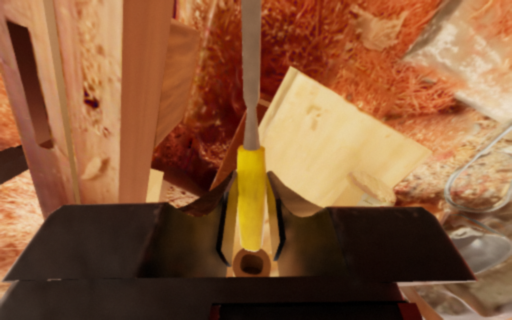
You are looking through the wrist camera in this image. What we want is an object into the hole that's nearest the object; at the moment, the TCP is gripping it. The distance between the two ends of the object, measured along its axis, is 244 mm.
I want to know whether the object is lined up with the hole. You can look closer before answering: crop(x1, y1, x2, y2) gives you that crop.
crop(160, 170, 310, 320)
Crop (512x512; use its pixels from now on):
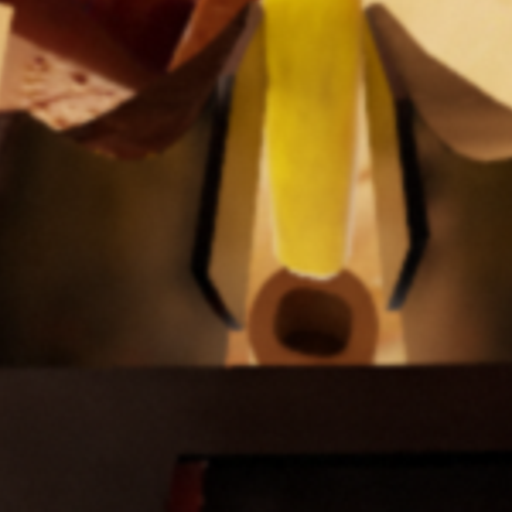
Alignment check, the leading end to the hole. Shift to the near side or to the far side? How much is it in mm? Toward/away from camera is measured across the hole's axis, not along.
2.4 mm to the near side
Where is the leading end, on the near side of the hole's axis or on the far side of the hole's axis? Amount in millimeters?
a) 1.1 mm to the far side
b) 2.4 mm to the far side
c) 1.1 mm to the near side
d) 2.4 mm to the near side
b
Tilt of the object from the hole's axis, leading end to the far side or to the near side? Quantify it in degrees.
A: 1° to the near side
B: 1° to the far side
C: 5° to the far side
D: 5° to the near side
D
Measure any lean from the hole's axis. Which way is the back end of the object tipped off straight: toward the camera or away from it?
The back end is tipped away from the camera.
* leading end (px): [313, 257]
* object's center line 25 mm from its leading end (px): [312, 201]
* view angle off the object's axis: 36°
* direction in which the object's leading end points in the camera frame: [-0.01, 0.88, 0.48]
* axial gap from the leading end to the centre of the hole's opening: 32.5 mm
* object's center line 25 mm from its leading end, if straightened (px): [313, 207]
